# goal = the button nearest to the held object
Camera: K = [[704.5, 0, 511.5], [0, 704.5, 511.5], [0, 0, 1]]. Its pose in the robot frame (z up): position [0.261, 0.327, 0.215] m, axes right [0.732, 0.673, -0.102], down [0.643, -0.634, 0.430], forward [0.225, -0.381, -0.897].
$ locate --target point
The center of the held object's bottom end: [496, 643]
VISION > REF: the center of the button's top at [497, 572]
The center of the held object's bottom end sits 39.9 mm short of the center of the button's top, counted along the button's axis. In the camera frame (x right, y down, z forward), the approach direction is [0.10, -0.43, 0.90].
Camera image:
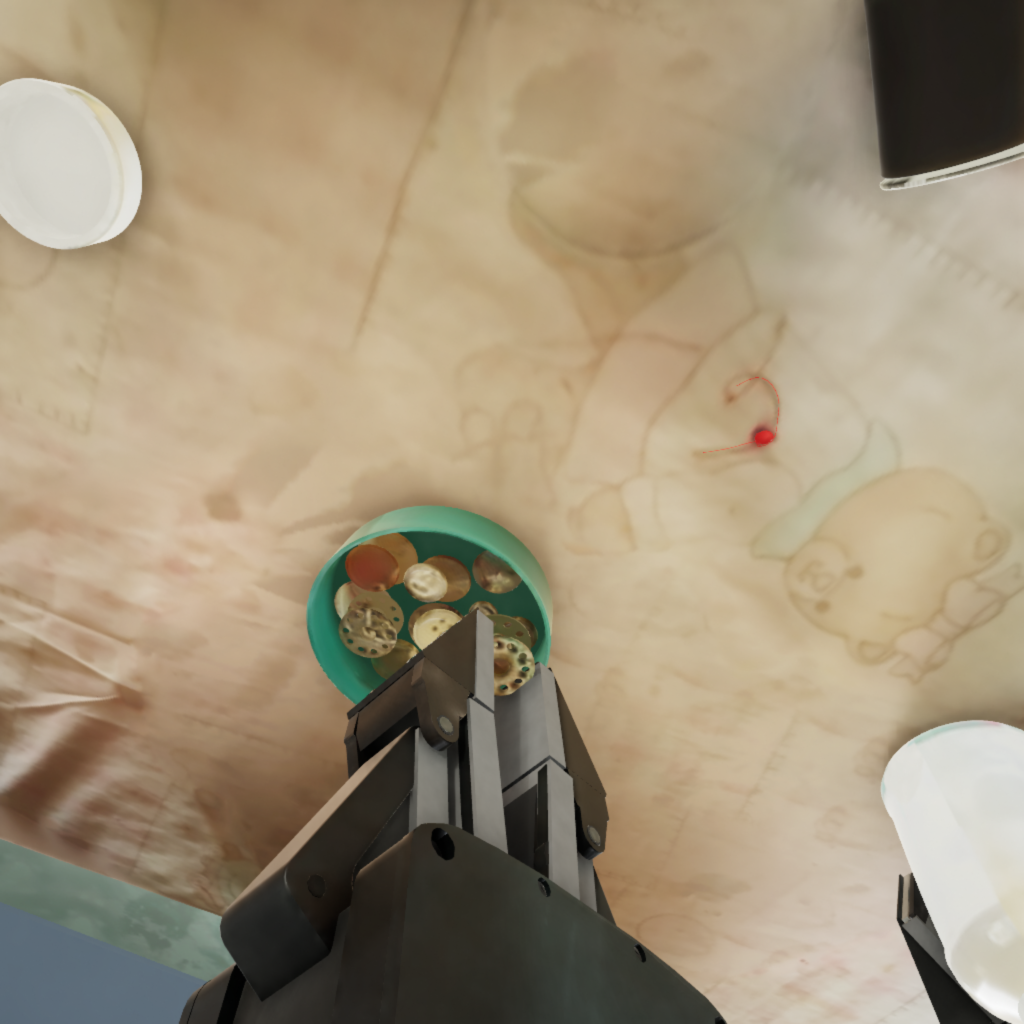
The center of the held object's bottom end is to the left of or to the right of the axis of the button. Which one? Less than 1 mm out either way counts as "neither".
Right
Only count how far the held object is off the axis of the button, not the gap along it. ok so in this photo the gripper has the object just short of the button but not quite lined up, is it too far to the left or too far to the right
too far to the right
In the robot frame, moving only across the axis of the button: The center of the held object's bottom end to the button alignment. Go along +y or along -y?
-y
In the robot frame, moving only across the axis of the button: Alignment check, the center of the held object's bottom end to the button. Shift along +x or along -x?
-x
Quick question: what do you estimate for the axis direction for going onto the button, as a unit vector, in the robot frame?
[0.00, 0.00, -1.00]
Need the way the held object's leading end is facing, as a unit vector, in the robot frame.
[-0.10, -0.09, -0.99]
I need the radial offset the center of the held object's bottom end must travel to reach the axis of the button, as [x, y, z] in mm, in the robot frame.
[-3.6, -3.0, 0.0]
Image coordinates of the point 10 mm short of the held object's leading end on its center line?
[497, 664]
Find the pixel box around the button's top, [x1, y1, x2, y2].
[472, 550, 522, 594]
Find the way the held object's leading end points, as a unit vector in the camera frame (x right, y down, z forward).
[-0.03, -0.44, 0.90]
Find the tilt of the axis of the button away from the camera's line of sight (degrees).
31°
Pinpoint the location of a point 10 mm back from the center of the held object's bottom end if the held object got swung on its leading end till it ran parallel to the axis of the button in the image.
[492, 664]
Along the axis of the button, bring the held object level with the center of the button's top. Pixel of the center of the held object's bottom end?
[510, 574]
